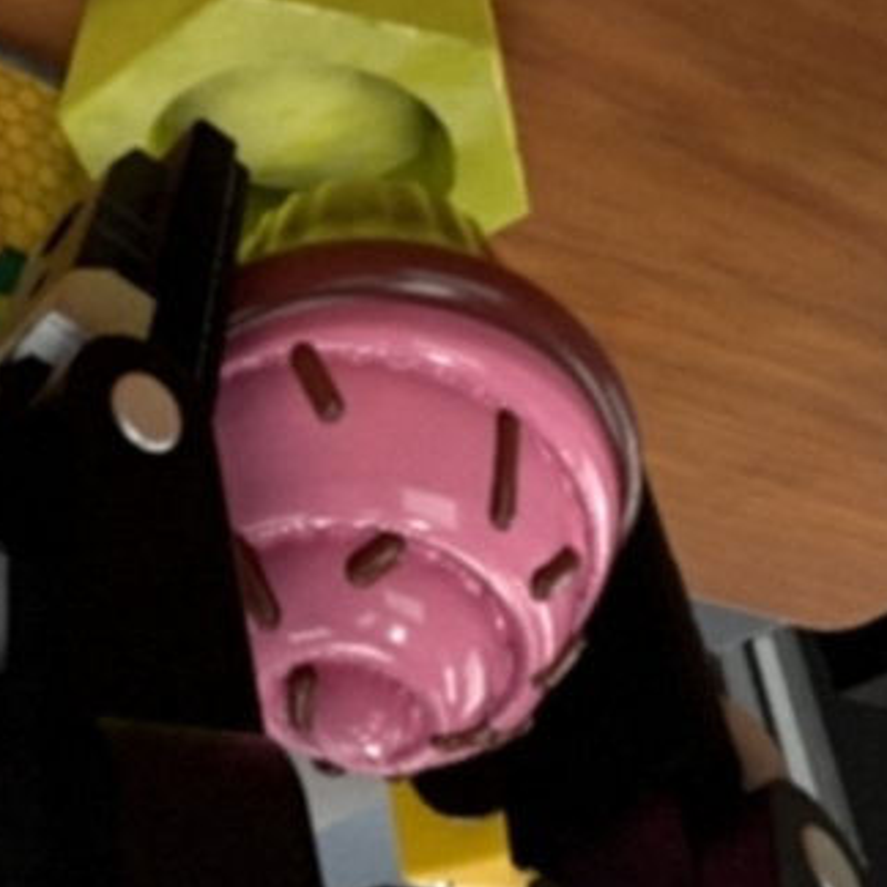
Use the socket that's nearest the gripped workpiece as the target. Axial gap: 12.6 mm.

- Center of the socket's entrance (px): (299, 170)
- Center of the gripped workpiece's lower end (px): (369, 288)
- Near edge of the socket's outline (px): (296, 58)
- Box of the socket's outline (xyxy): [143, 60, 456, 262]
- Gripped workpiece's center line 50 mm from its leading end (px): (379, 723)
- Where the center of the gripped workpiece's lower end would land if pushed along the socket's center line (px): (367, 202)
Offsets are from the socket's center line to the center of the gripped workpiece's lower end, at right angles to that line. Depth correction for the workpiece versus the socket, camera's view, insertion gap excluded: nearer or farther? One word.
nearer
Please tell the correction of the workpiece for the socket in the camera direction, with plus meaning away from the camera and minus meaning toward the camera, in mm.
-6.5 mm
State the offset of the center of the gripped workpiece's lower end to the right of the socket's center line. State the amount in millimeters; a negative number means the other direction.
8.8
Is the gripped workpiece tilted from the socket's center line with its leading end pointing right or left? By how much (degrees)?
Right, 1°
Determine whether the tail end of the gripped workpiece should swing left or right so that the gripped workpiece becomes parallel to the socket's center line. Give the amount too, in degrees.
Right, 1°
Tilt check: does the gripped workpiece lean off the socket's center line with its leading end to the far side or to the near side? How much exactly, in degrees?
Far side, 17°
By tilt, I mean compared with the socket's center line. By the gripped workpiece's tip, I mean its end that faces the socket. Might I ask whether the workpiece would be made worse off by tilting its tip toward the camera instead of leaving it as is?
No
